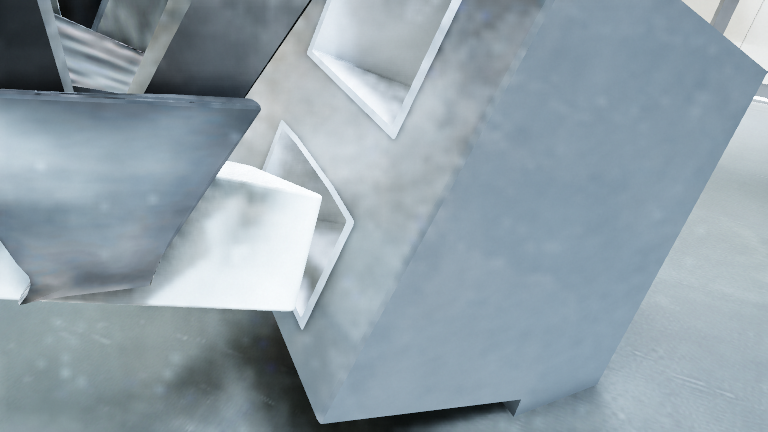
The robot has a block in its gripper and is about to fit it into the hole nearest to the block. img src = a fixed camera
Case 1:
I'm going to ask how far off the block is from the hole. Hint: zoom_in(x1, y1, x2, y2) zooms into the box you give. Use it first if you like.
zoom_in(80, 32, 480, 432)
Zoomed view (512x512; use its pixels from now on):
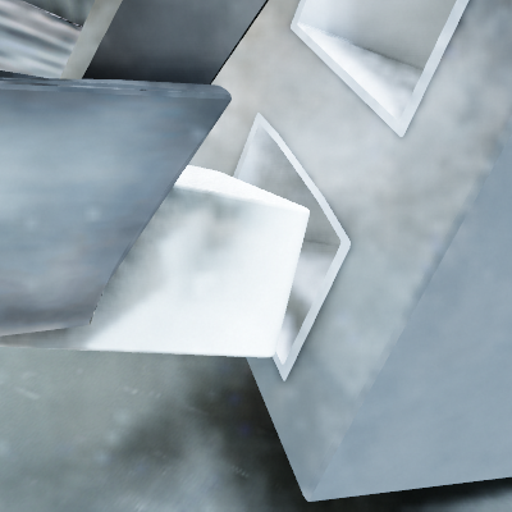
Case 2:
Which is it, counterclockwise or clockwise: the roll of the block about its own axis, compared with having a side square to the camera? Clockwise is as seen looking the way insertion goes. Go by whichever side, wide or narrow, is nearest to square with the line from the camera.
clockwise
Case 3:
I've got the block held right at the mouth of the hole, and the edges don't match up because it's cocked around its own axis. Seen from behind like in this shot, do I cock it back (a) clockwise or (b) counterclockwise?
a
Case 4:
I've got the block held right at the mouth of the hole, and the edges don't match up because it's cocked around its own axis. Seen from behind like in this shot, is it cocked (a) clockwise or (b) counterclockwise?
b
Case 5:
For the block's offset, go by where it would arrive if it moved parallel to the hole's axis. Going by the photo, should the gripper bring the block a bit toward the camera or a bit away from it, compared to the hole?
A bit away from the camera, 1.8 mm.
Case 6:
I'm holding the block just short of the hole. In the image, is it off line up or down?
down
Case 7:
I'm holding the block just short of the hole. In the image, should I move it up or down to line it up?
up
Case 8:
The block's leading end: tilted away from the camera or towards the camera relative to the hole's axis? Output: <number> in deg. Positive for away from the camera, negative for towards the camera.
+1
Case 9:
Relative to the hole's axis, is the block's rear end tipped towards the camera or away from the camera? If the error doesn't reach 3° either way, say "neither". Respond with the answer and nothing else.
neither
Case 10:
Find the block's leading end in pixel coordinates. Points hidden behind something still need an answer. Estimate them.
(246,253)
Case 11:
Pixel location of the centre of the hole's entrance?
(270,232)
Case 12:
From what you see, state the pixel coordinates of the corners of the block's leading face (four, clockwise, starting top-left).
(220,171), (316,211), (280,359), (194,284)
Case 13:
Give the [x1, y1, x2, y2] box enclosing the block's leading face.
[194, 171, 316, 359]
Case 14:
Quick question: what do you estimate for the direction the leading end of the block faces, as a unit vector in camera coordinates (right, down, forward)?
[0.79, 0.15, 0.60]
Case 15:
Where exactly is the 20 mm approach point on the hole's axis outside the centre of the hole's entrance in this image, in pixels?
(146,213)
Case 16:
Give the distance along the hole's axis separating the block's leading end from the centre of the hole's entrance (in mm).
4.5 mm
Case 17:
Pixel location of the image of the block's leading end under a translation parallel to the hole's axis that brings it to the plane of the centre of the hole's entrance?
(272,256)
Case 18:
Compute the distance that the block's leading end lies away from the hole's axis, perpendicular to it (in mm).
4.3 mm
